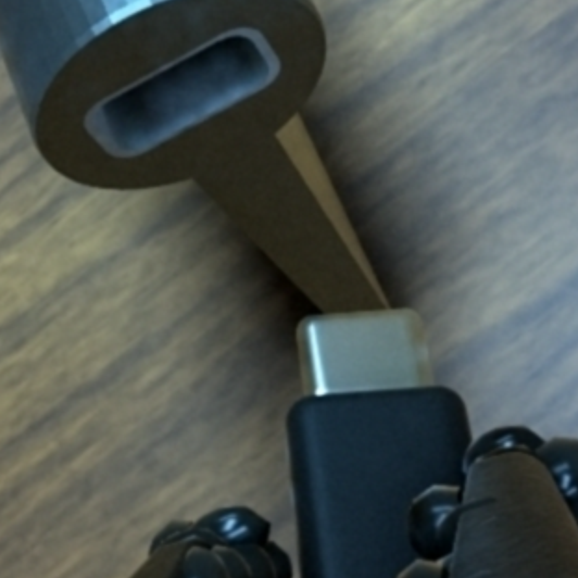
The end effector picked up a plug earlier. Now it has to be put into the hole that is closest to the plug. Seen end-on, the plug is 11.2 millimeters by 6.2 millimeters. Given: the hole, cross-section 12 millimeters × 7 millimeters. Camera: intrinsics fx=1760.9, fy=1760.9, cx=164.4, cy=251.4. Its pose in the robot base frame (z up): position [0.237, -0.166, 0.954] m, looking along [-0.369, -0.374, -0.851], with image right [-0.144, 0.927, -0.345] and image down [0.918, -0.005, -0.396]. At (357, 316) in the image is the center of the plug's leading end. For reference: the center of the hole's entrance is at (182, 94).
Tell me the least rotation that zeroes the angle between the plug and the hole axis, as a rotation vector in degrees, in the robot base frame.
[-7, 13, 11]
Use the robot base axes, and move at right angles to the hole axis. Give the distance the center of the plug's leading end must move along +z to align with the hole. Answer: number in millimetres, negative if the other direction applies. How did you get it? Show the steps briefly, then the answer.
Move right ≈ -4.6 mm, along [-0.48, 0.87, -0.10]
Move farther from the camera ≈ -5.8 mm, along [0.05, -0.09, -1.00]
z: -4.6 × -0.1 + -5.8 × -1.0 = 6.3 mm
=> 6.3
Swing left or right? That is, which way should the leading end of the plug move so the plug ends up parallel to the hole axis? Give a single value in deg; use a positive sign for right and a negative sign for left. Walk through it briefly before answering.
Leading end at (357, 316)
10 mm back along its center line: (376, 440)
If it were straight, that would be at (417, 447)
The difference has a component of 34.5 px left
At about 16.12 px/mm, that's 34.5 / 16.12 = 2.1 mm
Its back end leans asin(2.1 / 10) = 12° that way, so its leading end points right
=> -12
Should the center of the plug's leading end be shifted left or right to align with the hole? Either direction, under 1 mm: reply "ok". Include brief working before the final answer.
Leading end at (357, 316), hole at (182, 94)
Gap along the axis ≈ 17.8 mm
Pushed straight in, it lands at (262, 110)
Its miss has a component of 66.8 px right
Scale that way ≈ 14.46 px/mm
Offset = 66.8 / 14.46 = 4.6 mm
=> Left
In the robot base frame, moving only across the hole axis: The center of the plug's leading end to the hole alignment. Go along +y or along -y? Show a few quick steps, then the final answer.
Move right ≈ -4.6 mm, along [-0.48, 0.87, -0.10]
Move farther from the camera ≈ -5.8 mm, along [0.05, -0.09, -1.00]
y: -4.6 × 0.87 + -5.8 × -0.09 = -3.5 mm
=> -y
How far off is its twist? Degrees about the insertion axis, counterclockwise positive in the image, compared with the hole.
-21
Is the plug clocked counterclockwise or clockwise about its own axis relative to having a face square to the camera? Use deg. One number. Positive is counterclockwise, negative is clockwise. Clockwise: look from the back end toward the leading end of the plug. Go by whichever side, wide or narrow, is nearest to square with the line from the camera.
-7
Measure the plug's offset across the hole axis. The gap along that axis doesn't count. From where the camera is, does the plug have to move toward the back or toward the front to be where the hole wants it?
front
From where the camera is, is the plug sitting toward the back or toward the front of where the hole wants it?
back
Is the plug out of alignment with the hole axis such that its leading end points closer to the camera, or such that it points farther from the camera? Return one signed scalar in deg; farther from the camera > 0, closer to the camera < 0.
14
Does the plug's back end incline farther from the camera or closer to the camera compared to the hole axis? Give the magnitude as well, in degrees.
Closer, 14°
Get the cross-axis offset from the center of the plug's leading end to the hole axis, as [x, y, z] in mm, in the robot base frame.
[1.9, -3.5, 6.2]
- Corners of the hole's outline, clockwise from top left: (85, 113), (243, 27), (277, 76), (126, 158)
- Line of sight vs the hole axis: 55°
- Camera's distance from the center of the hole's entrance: 12.0 cm
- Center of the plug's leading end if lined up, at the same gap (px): (275, 309)
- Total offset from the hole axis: 7.4 mm
